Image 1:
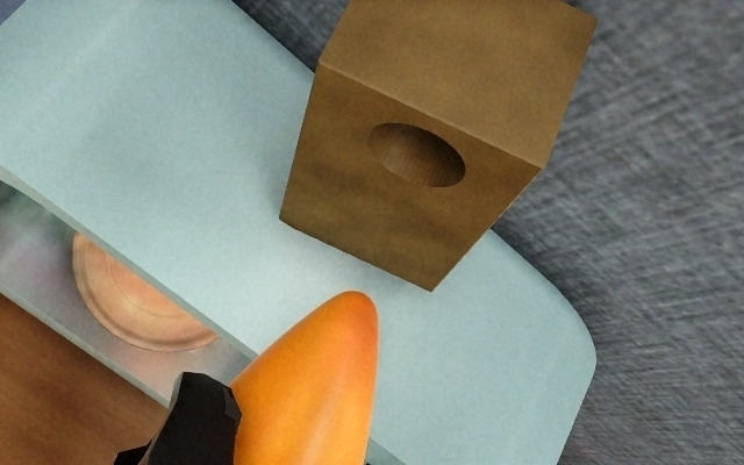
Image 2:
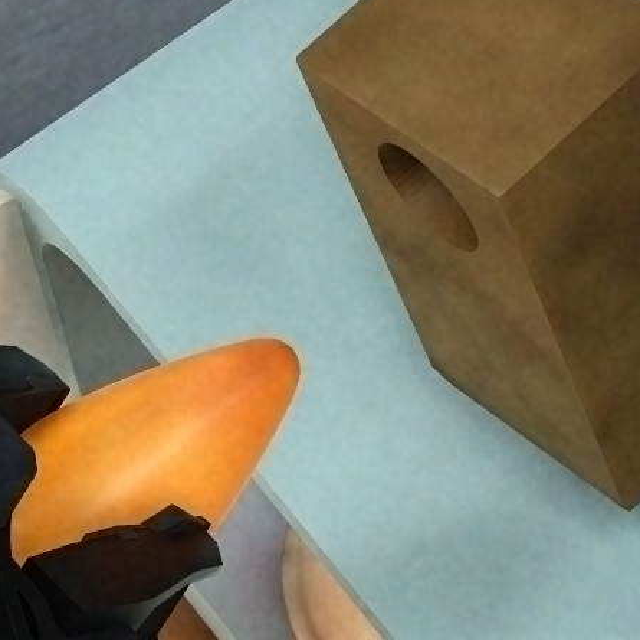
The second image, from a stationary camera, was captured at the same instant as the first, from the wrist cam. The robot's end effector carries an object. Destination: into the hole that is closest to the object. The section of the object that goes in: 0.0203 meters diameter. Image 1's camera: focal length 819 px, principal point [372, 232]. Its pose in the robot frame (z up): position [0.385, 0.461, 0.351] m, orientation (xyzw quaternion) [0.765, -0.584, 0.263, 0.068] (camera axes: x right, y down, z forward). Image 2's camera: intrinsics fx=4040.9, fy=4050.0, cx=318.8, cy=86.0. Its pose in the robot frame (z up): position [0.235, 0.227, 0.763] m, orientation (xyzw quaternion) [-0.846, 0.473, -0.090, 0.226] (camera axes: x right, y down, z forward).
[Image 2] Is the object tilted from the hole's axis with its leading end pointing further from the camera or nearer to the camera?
nearer
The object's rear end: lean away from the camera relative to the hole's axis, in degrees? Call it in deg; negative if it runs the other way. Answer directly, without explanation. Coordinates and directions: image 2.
+3
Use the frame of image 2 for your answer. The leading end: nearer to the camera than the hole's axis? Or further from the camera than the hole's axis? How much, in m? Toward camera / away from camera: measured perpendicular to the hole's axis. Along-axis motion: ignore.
further, 0.001 m
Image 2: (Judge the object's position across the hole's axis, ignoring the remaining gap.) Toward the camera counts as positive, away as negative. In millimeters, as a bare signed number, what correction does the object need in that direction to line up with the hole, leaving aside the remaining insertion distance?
1
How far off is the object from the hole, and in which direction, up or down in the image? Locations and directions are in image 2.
3 mm down
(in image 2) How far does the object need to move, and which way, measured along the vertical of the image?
3 mm toward the top
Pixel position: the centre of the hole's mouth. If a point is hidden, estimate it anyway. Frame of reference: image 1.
[415, 156]
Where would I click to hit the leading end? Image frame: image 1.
[363, 294]
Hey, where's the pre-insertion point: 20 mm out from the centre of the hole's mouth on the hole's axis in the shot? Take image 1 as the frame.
[379, 237]
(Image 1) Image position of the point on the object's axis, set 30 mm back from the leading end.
[289, 434]
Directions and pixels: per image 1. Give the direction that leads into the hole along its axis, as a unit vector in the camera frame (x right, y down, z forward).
[0.37, -0.83, 0.41]
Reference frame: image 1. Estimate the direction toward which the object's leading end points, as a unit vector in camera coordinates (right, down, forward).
[0.44, -0.80, 0.41]
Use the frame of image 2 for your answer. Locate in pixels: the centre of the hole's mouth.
[427, 197]
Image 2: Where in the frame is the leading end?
[293, 349]
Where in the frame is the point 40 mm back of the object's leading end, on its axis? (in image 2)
[86, 518]
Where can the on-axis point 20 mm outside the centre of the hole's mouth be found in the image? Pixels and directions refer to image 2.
[333, 283]
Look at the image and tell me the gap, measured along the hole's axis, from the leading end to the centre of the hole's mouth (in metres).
0.031 m
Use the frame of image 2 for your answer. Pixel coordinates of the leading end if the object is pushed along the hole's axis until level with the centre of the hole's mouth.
[440, 214]
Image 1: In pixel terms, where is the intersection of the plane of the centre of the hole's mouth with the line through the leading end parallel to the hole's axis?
[419, 166]
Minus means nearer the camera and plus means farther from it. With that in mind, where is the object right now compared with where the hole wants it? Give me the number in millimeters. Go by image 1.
+3 mm
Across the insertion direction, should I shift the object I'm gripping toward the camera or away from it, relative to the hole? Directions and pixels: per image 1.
I should shift it toward the camera.
